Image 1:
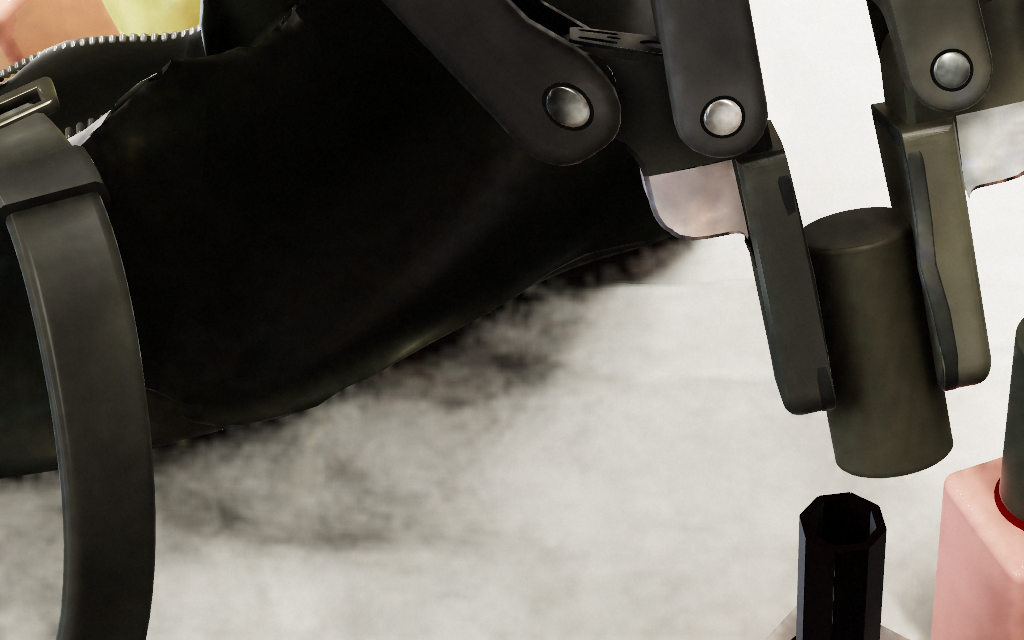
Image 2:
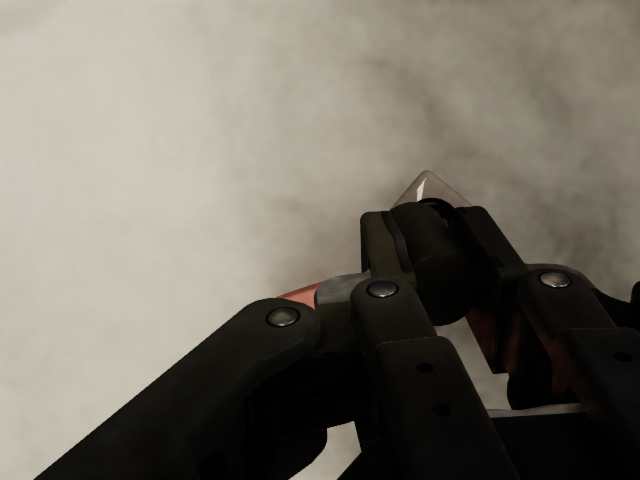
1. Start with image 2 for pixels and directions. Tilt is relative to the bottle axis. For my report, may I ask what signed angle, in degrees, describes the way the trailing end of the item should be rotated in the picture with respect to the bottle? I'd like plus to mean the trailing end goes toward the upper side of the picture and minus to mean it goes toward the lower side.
+19.8°

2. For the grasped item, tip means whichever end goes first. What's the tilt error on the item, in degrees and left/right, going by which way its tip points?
8.9° left

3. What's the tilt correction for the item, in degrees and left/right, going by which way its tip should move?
8.9° right

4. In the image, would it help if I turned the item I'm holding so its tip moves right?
Yes

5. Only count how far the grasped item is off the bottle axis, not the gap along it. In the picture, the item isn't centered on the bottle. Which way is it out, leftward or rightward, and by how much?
Leftward, 7.2 mm

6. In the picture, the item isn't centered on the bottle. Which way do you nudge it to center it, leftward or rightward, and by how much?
Rightward, 7.2 mm

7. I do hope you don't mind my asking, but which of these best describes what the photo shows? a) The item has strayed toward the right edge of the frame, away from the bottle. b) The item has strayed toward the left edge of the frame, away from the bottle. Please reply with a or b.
b

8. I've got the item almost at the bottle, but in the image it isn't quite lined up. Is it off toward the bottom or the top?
bottom

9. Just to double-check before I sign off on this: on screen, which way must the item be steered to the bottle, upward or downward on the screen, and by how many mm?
Upward, 1.8 mm

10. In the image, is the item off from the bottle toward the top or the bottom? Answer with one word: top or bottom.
bottom
